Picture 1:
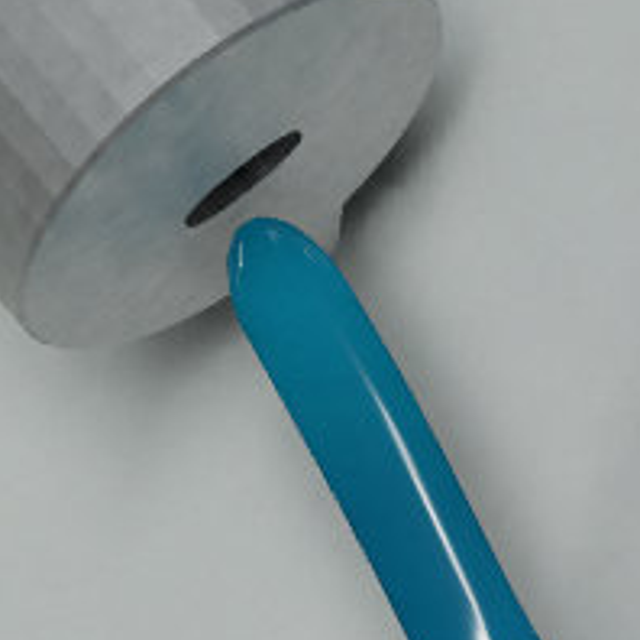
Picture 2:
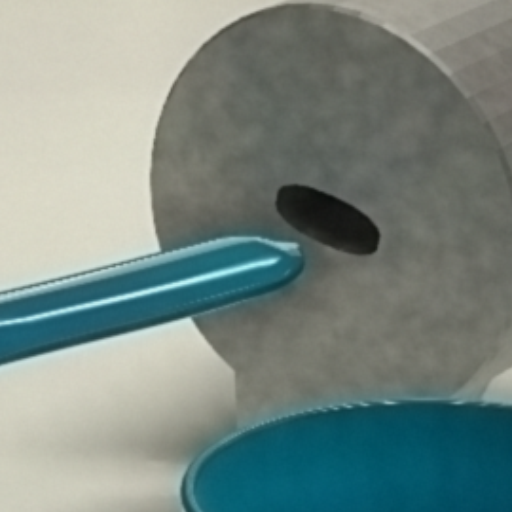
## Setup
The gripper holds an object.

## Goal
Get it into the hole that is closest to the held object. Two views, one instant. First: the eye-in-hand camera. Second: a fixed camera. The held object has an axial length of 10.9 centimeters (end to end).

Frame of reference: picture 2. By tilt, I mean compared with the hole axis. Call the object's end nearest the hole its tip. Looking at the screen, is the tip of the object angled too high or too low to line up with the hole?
Too low

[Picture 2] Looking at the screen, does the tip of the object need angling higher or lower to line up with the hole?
Higher

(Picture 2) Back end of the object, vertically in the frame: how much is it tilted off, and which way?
8.2°, up

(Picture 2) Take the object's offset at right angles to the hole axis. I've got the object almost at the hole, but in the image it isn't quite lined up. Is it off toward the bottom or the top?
bottom

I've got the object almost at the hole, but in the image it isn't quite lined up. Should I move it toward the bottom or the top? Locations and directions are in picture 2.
top

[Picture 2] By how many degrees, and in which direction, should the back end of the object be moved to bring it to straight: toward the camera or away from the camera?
8.4°, toward the camera

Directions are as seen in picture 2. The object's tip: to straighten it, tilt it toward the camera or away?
Away, by 8.4°.

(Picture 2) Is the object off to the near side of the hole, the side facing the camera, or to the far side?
far
